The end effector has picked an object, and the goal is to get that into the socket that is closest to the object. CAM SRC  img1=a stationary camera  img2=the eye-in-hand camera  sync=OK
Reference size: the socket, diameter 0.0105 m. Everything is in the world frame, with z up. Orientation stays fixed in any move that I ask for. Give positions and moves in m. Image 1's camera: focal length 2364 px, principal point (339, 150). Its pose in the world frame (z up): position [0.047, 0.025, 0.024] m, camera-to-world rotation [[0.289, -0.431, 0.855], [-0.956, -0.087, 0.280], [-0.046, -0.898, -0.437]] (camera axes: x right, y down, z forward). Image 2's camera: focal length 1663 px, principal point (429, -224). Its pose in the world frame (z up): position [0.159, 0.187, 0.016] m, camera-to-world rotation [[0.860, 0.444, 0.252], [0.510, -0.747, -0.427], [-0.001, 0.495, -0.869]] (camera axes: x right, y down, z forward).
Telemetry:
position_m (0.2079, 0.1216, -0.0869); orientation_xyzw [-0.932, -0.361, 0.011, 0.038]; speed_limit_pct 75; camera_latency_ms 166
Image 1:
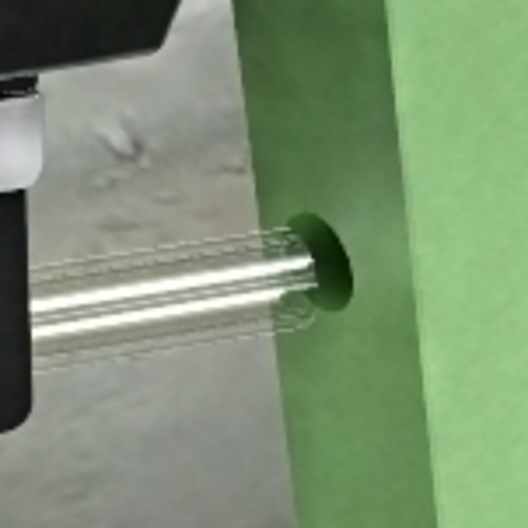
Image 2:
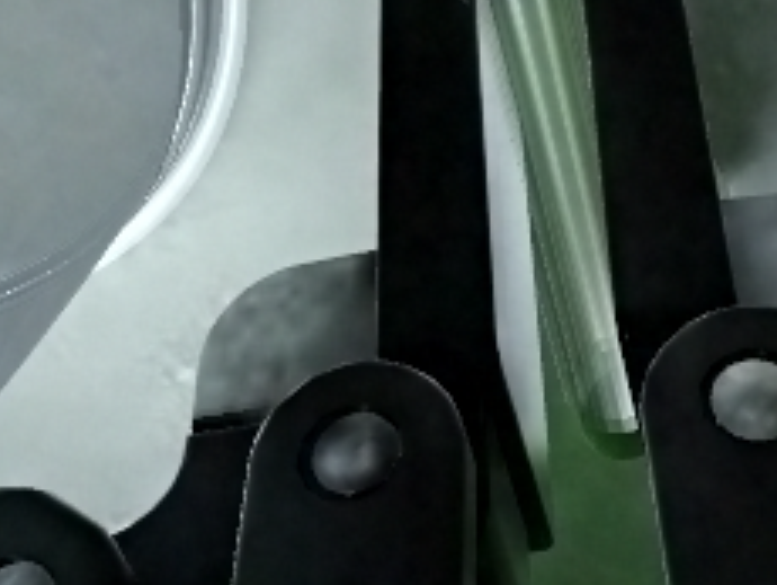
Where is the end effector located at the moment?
(0.2079, 0.1216, -0.0869)

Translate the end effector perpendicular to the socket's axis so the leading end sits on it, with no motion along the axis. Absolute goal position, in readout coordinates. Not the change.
(0.2081, 0.1219, -0.0864)
